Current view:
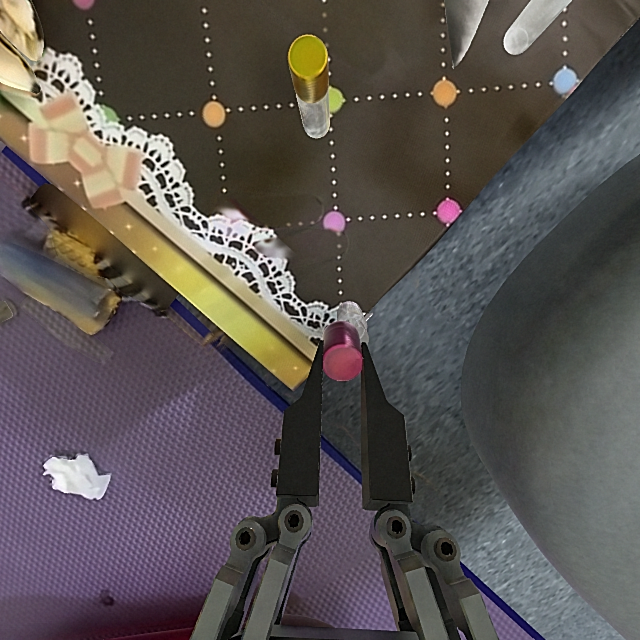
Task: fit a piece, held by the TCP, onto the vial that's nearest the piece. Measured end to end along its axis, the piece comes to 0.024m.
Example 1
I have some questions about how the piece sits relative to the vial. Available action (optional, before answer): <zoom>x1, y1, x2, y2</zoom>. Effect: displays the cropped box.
<zoom>280, 280, 390, 390</zoom>
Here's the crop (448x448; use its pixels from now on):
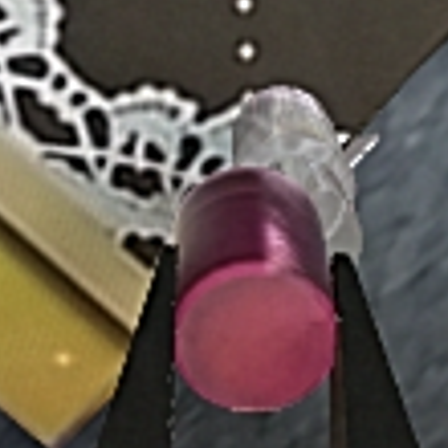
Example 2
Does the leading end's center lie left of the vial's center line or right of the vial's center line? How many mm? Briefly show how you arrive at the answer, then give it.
Leading end at x=247, y=234, vial at x=307, y=239
Gap along the axis ≈ 6.2 mm
Pushed straight on, it lands at x=246, y=223
Its miss has a component of 61.9 px left
Scale that way ≈ 8.6 px/mm
Offset = 61.9 / 8.6 = 7.2 mm
Answer: Left, 7.2 mm
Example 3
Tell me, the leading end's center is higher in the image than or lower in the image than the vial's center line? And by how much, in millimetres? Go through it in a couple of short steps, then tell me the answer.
Leading end at x=247, y=234, vial at x=307, y=239
Gap along the axis ≈ 6.2 mm
Pushed straight on, it lands at x=246, y=223
Its miss has a component of 16.3 px up in the image
Scale that way ≈ 8.38 px/mm
Offset = 16.3 / 8.38 = 1.9 mm
Answer: Higher, 1.9 mm
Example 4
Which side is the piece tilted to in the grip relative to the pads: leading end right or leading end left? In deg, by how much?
Left, 1 deg
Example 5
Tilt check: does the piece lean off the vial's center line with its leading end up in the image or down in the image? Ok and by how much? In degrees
Up, 13 deg
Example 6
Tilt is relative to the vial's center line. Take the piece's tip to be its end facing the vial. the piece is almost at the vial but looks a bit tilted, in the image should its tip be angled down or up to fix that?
its tip should be angled down.
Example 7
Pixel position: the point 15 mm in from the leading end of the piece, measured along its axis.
x=252, y=299
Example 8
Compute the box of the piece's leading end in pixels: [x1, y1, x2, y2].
[172, 166, 322, 300]
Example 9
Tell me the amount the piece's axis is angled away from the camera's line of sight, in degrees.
26 deg
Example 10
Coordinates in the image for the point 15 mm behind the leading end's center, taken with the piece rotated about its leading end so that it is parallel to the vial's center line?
x=251, y=267
